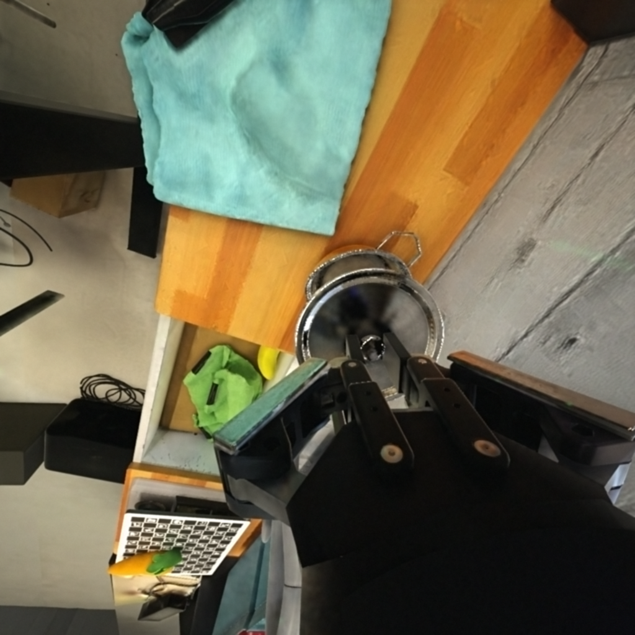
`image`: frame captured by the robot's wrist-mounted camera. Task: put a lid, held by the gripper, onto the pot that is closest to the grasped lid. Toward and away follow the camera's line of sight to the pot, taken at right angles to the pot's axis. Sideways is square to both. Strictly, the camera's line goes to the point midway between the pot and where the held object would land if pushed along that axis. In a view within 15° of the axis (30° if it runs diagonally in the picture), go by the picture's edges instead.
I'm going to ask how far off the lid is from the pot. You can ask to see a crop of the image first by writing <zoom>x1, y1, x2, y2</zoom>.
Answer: <zoom>140, 150, 470, 480</zoom>
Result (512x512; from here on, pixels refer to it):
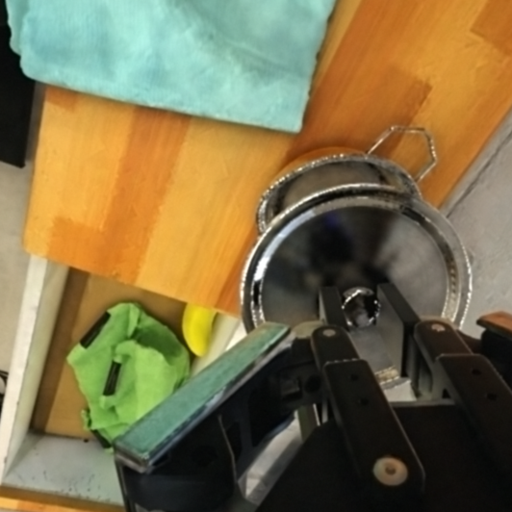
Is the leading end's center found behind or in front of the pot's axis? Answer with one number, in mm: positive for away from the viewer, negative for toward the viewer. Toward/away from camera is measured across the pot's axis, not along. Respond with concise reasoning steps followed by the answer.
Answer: Leading end at [353, 296], pot at [340, 232]
Gap along the axis ≈ 73.0 mm
Pushed straight on, it lands at [326, 220]
Its miss has a component of 16.0 px toward the viewer
Scale that way ≈ 1.46 px/mm
Offset = 16.0 / 1.46 = 11.0 mm
=> -11.0
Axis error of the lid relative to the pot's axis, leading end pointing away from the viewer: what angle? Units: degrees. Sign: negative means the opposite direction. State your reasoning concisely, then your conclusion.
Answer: If it were straight, the lid would be seen about 40° from end-on
It's seen about 27° from end-on
Its tail end leans 40 - 27 = 13° toward the viewer, so its leading end points away from the viewer
=> 13
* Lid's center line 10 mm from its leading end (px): [358, 306]
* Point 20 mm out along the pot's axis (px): [347, 250]
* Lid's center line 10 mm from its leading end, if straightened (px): [358, 311]
